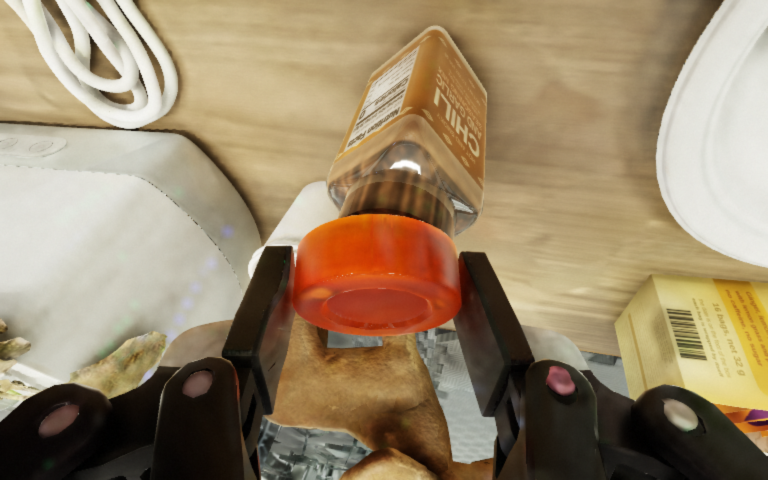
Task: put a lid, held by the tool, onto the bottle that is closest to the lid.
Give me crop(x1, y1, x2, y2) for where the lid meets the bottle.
crop(230, 80, 510, 360)
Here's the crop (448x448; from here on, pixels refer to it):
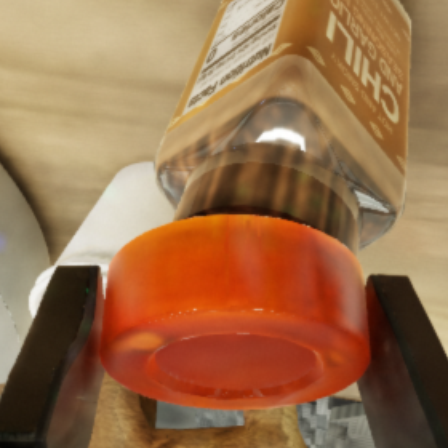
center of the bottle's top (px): x=256, y=275
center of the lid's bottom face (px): x=236, y=287
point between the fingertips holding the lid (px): x=234, y=302
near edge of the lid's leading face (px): x=255, y=213
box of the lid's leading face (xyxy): [107, 213, 363, 339]
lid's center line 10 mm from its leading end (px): x=235, y=340
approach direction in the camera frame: [0.19, -0.75, 0.63]
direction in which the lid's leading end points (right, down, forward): [0.00, -0.85, 0.53]
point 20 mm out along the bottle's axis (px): x=236, y=366
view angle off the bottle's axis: 52 degrees
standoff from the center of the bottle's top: 8 mm
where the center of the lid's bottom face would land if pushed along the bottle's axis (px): x=244, y=252
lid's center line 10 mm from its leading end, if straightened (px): x=224, y=335
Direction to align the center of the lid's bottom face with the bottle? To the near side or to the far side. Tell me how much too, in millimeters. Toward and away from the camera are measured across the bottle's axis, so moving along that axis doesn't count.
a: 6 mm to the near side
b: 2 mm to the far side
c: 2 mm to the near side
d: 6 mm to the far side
d
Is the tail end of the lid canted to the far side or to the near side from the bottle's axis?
far side
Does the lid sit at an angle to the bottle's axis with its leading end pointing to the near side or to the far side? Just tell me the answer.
near side
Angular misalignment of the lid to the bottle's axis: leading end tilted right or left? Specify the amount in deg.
12 degrees left
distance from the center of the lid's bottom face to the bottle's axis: 7 mm
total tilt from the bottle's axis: 14 degrees
